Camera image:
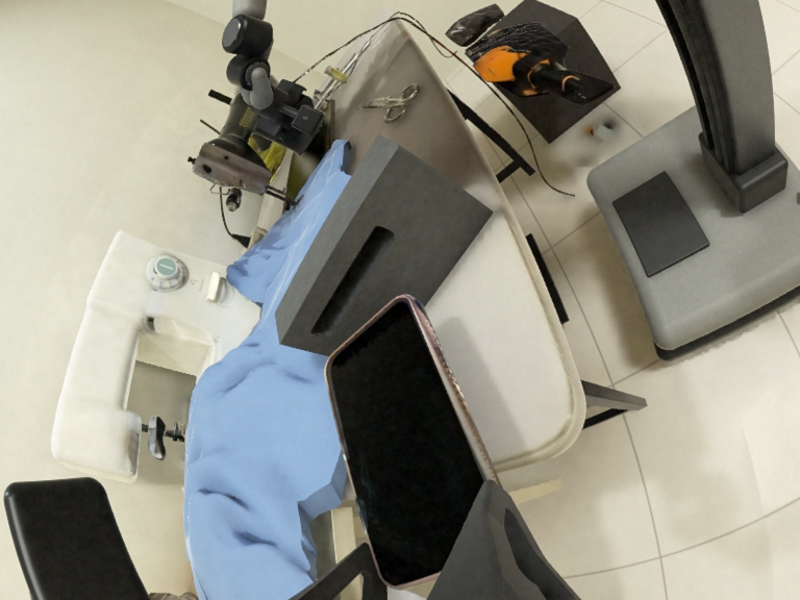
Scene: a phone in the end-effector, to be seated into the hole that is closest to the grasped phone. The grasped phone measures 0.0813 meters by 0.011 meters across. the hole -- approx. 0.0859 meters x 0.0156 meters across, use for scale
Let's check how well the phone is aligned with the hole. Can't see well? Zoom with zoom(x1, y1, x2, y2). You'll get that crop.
zoom(120, 150, 570, 600)
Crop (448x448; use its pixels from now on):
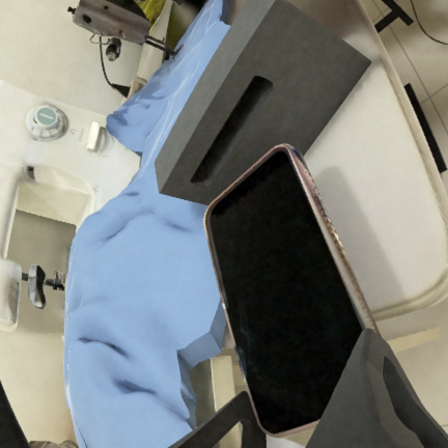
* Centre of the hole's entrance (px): (229, 135)
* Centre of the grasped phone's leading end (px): (245, 177)
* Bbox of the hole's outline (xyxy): [189, 76, 273, 185]
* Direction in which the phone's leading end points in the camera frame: [-0.28, -0.66, 0.70]
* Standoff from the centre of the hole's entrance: 15.7 mm
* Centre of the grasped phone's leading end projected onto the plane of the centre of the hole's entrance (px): (238, 163)
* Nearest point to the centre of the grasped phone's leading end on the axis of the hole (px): (236, 149)

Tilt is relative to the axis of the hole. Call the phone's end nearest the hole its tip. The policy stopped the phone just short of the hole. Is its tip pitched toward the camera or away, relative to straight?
Its tip is pitched toward the camera.

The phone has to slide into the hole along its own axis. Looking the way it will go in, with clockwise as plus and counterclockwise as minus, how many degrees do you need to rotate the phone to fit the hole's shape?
-10.2°

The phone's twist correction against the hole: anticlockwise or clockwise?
The twist correction is anticlockwise.

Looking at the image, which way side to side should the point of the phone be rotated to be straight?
Left

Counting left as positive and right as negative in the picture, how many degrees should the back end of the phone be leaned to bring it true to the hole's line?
-5.9°

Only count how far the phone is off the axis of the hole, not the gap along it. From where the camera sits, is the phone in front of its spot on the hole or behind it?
behind

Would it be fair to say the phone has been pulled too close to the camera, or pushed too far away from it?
pushed
